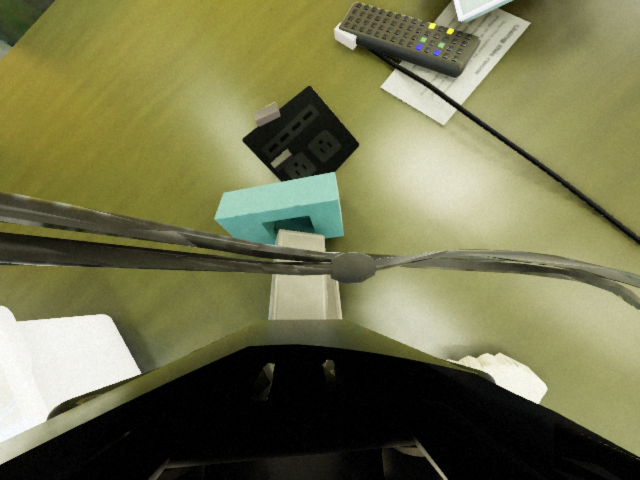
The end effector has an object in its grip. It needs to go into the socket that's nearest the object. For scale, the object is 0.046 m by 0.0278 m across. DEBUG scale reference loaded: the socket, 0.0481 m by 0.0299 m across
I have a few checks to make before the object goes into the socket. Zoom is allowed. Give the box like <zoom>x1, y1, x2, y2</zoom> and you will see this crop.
<zoom>230, 200, 400, 370</zoom>
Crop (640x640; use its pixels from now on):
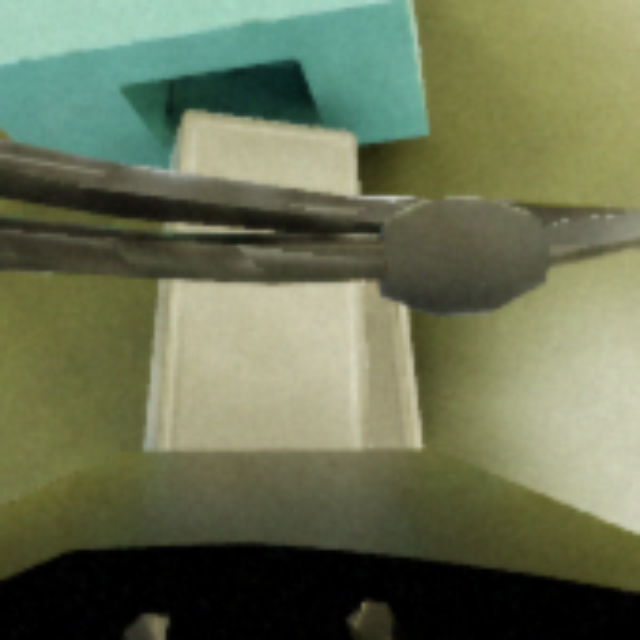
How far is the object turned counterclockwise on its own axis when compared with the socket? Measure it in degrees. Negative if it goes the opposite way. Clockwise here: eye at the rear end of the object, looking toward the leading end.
-30
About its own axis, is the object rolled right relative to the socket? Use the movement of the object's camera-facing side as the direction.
yes
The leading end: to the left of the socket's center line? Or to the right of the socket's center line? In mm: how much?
right, 10.2 mm
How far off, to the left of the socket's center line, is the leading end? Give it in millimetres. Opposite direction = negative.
-10.2
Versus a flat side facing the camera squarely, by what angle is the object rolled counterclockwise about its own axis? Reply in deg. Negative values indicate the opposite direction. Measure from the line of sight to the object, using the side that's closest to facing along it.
-12
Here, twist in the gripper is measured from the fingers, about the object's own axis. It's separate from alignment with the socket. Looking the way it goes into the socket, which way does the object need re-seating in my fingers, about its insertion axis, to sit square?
Counterclockwise
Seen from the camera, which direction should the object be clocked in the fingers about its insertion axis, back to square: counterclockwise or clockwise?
counterclockwise
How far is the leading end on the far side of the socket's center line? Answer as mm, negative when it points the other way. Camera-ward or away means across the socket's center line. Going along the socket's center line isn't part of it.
6.4
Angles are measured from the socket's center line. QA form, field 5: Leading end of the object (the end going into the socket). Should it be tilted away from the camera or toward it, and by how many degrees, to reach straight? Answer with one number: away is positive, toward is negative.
6°
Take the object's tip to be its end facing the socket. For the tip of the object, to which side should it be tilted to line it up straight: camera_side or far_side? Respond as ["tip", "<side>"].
["tip", "far_side"]
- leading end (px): [261, 143]
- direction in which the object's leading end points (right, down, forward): [-0.03, -0.89, 0.45]
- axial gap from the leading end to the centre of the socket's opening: 6.9 mm
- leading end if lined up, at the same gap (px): [223, 127]
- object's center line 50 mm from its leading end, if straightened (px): [255, 320]
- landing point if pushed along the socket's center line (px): [261, 122]
